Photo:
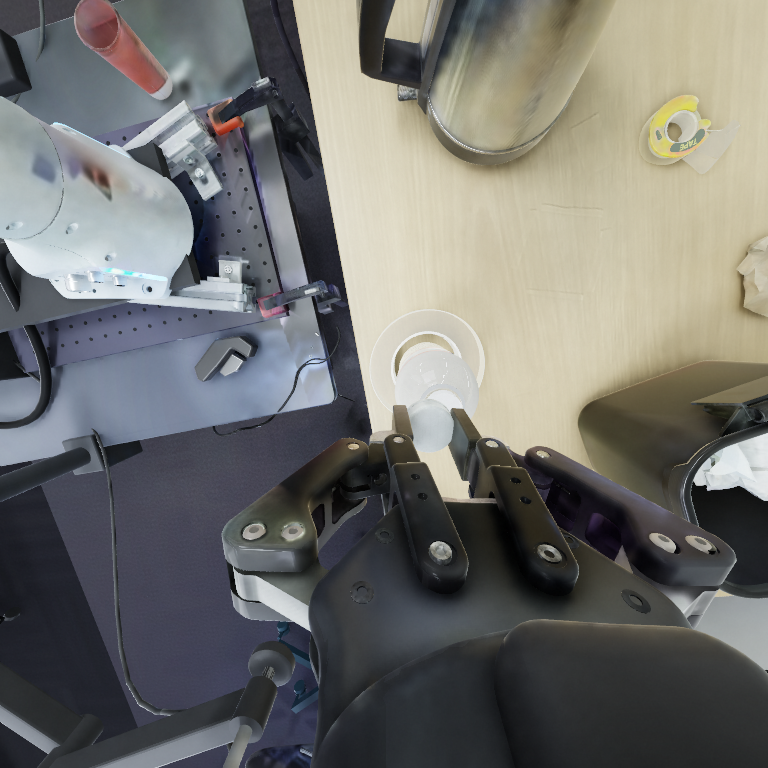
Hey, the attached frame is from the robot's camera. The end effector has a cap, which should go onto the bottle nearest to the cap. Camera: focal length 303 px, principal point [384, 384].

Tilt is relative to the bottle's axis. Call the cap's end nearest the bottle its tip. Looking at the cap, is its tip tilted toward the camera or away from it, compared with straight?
toward
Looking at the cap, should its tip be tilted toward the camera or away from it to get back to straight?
away
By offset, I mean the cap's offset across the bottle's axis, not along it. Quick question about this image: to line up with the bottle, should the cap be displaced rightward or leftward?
It should be displaced rightward.
